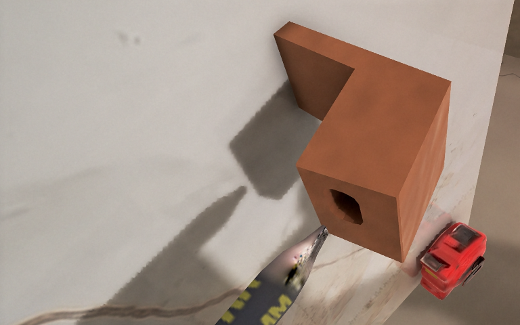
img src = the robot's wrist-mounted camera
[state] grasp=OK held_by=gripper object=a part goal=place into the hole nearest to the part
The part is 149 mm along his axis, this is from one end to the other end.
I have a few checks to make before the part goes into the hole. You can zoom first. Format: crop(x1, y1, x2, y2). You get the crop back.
crop(210, 95, 440, 325)
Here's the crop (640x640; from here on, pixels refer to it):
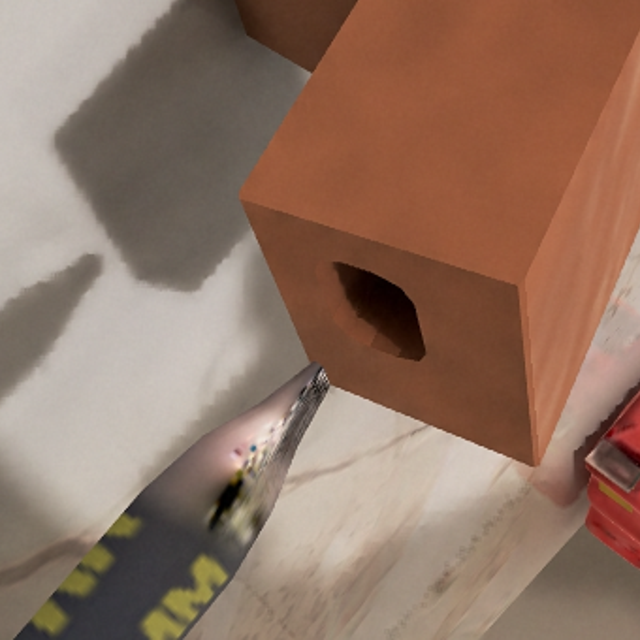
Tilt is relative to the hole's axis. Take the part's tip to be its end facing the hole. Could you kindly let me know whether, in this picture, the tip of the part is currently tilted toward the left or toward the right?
The tip is tilted toward the right.
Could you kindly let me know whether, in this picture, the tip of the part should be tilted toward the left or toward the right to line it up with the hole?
The tip should be tilted toward the left.
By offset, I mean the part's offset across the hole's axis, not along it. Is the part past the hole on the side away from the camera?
Yes
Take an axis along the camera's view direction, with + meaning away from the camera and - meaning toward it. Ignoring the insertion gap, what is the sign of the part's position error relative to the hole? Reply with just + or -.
+
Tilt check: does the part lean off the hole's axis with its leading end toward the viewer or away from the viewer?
Toward
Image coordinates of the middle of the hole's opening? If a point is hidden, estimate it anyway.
(371, 312)
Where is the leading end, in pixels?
(322, 373)
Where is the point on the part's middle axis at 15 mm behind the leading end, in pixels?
(216, 499)
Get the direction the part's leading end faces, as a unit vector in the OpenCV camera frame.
[0.67, -0.69, 0.26]
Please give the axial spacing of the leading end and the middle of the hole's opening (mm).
4.1 mm
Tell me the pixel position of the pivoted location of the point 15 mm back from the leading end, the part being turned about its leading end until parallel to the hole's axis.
(244, 518)
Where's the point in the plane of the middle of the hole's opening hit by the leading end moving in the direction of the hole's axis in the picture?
(341, 337)
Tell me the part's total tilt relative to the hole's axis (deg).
12°
